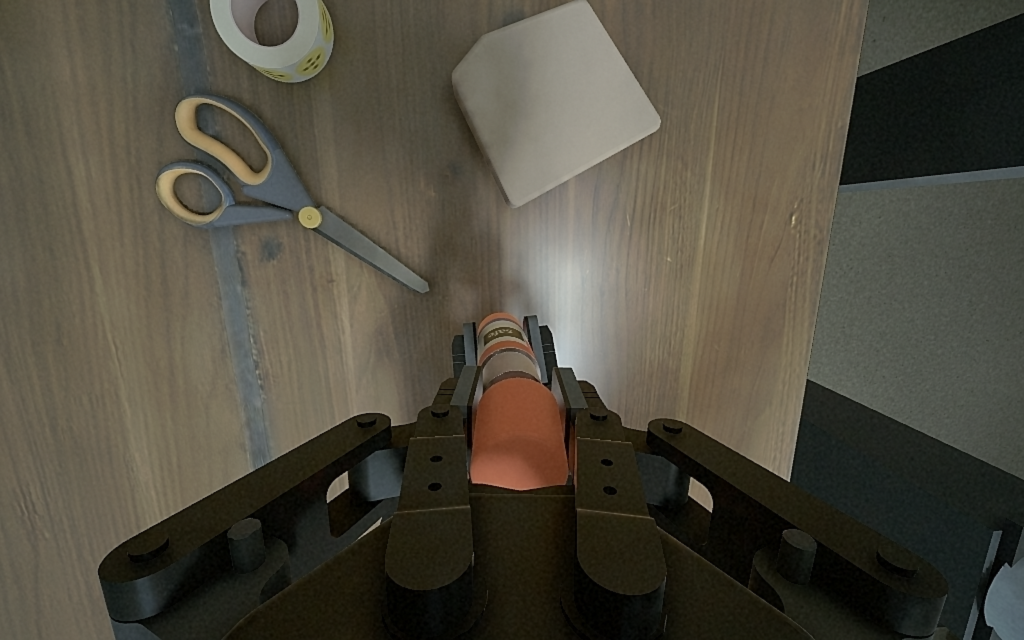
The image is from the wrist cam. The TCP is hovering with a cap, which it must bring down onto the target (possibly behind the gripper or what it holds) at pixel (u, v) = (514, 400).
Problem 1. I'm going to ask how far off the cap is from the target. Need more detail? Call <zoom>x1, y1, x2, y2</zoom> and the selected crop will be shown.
<zoom>430, 340, 600, 510</zoom>
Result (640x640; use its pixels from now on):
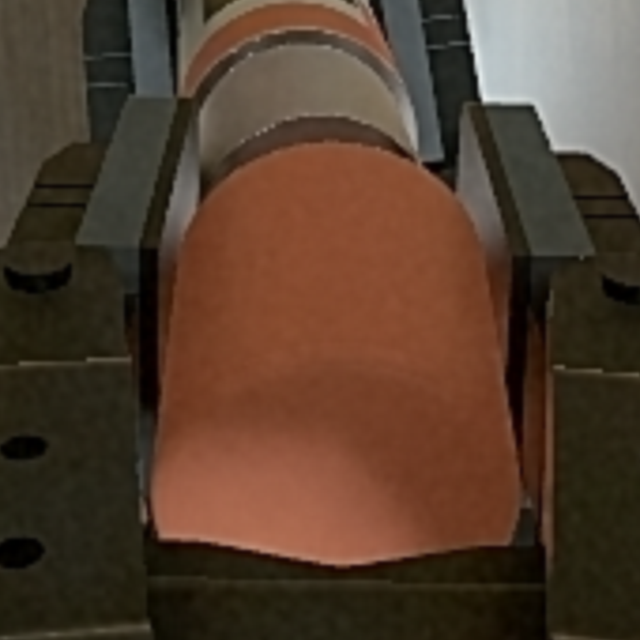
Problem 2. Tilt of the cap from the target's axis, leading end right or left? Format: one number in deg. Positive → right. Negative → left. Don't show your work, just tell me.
6
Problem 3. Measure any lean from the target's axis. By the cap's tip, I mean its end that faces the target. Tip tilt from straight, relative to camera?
8° toward the camera.
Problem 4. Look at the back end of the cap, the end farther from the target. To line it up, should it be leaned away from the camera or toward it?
Toward it
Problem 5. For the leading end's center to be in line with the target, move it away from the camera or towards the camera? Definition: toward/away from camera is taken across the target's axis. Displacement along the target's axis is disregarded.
Away
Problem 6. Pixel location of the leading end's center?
(331, 276)
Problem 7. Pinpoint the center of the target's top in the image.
(317, 229)
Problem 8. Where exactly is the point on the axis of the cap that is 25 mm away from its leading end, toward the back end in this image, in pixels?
(335, 472)
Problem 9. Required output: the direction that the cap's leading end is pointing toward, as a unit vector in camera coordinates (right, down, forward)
[0.00, -0.37, 0.93]
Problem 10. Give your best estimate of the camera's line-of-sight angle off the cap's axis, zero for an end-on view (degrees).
34°
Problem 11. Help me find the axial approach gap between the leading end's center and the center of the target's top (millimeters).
17 mm
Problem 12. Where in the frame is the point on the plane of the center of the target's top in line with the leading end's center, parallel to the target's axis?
(314, 200)
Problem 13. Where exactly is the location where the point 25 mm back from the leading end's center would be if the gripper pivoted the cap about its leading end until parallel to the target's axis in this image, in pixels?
(363, 426)
